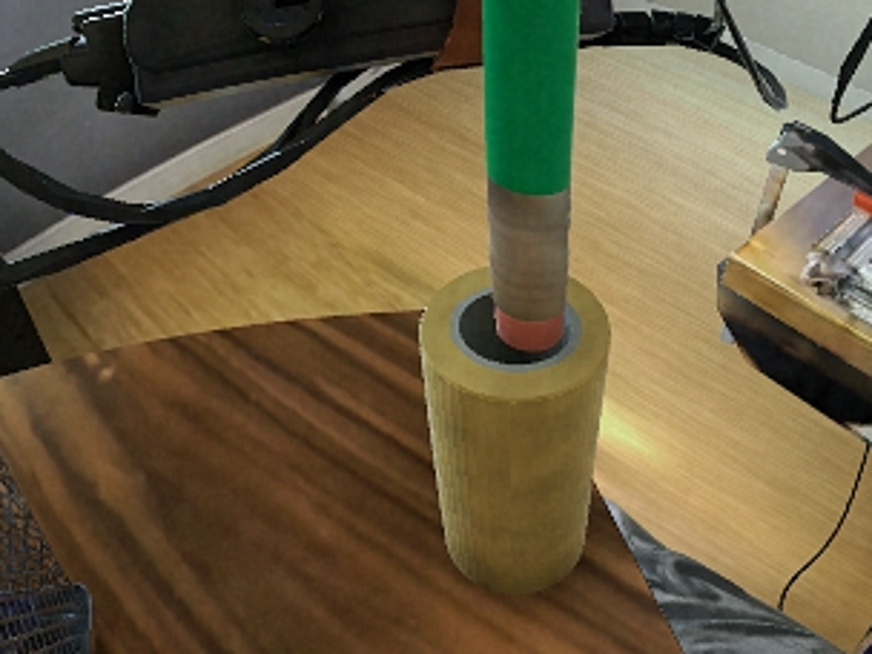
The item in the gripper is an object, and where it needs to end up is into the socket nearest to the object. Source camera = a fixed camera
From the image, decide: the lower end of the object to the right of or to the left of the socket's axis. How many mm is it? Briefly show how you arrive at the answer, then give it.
Leading end at (529, 333), socket at (515, 325)
Gap along the axis ≈ 1.1 mm
Pushed straight in, it lands at (529, 339)
Its miss has a component of 14.5 px to the right
Scale that way ≈ 7.39 px/mm
Offset = 14.5 / 7.39 = 2.0 mm
=> 2.0 mm right
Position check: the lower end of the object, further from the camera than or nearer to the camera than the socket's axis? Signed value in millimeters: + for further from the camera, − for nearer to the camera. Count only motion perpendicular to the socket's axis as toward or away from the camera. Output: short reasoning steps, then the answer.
Leading end at (529, 333), socket at (515, 325)
Gap along the axis ≈ 1.1 mm
Pushed straight in, it lands at (529, 339)
Its miss has a component of 14.3 px nearer to the camera
Scale that way ≈ 5.28 px/mm
Offset = 14.3 / 5.28 = 2.7 mm
=> -2.7
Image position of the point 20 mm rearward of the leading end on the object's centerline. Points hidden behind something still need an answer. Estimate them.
(530, 212)
